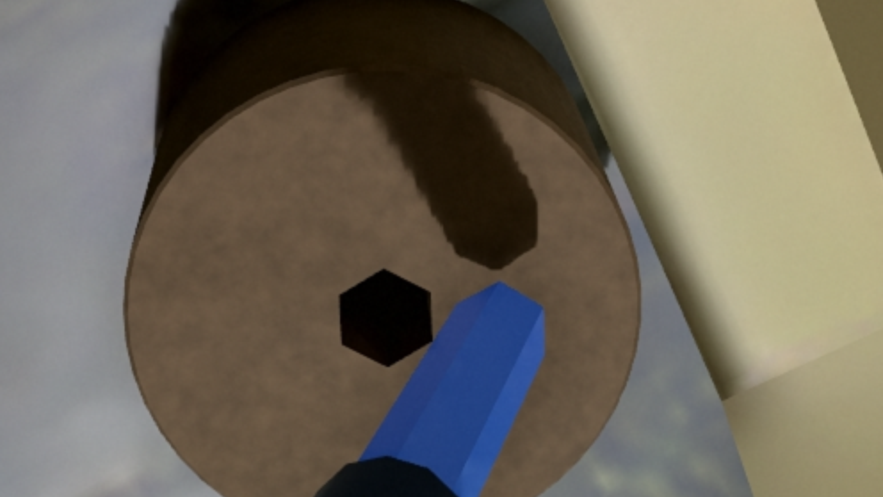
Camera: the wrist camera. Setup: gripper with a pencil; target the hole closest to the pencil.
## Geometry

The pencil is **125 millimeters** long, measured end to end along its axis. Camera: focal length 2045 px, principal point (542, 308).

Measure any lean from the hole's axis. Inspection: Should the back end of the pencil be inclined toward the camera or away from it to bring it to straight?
The back end should be inclined 4° away from the camera.
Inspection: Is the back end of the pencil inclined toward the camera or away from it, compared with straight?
The back end is inclined 4° toward the camera.
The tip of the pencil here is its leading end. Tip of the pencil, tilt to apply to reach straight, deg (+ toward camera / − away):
4°
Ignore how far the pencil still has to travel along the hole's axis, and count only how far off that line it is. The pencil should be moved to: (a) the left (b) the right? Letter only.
a
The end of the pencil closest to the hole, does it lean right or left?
It leans right.
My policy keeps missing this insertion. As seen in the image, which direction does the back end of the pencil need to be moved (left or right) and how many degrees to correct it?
Right, 14 degrees
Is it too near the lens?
Yes
